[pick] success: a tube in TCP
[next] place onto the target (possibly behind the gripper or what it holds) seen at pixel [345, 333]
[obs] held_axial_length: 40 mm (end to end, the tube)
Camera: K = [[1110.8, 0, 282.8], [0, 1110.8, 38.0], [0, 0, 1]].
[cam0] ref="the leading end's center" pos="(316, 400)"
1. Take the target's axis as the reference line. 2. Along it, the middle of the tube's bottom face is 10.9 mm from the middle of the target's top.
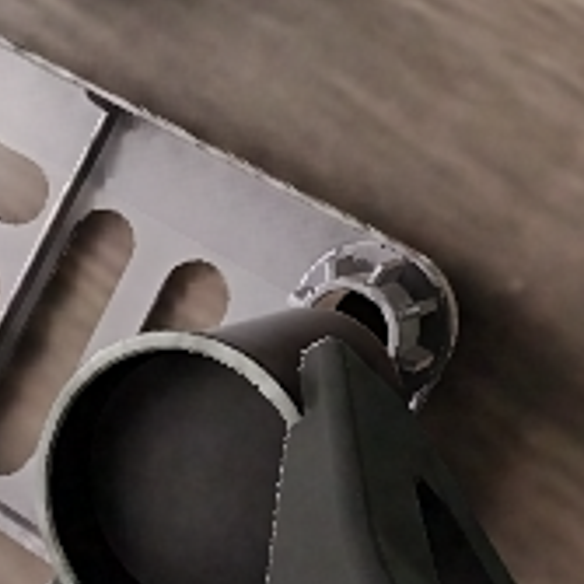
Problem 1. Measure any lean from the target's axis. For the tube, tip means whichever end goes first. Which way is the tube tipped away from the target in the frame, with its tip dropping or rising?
rising

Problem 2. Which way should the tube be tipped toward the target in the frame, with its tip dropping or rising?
dropping

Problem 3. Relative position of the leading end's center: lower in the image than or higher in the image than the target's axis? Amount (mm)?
Lower, 7.1 mm

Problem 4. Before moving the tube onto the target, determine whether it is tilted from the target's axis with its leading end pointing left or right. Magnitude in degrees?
Right, 6 deg

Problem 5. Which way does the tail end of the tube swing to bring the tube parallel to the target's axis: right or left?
Right

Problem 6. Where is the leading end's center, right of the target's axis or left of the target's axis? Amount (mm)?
Left, 1.7 mm

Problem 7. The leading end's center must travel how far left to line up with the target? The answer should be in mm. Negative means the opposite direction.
-1.7
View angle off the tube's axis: 21 deg
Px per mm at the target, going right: 7.6
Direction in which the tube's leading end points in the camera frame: [0.33, 0.10, 0.94]
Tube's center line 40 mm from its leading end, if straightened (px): (220, 457)
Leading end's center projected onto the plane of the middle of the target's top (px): (333, 390)
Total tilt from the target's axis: 8 deg
